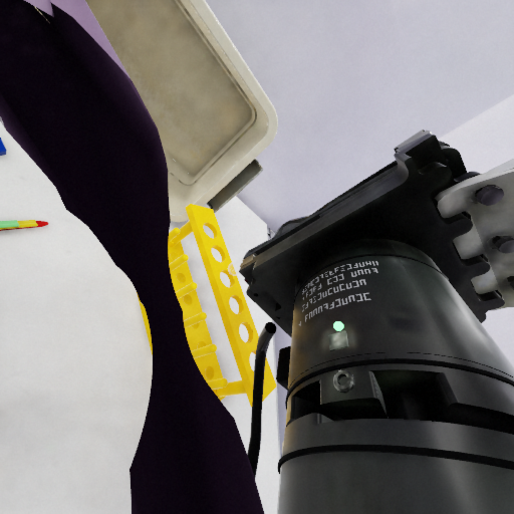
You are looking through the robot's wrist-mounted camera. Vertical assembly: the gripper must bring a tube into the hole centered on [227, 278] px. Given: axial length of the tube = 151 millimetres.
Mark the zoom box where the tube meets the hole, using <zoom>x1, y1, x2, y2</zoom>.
<zoom>140, 240, 250, 350</zoom>
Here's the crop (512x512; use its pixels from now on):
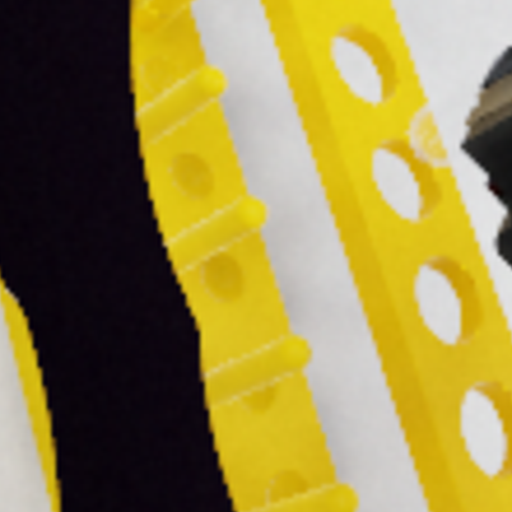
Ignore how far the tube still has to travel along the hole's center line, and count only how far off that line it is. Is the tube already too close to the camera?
Yes
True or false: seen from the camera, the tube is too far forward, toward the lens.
True
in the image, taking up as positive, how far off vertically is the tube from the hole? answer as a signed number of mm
+5 mm
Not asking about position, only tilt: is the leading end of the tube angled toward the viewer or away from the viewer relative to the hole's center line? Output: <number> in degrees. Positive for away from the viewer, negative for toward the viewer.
+1
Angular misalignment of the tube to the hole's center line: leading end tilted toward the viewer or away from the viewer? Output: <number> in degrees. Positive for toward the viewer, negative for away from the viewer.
-1
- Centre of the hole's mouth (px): [408, 178]
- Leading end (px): [419, 146]
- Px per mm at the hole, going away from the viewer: 2.6
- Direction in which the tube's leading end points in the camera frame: [-0.74, 0.44, 0.51]
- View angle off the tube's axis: 51°
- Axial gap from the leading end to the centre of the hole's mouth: 17 mm
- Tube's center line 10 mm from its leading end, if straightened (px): [449, 130]
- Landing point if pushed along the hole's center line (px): [371, 173]
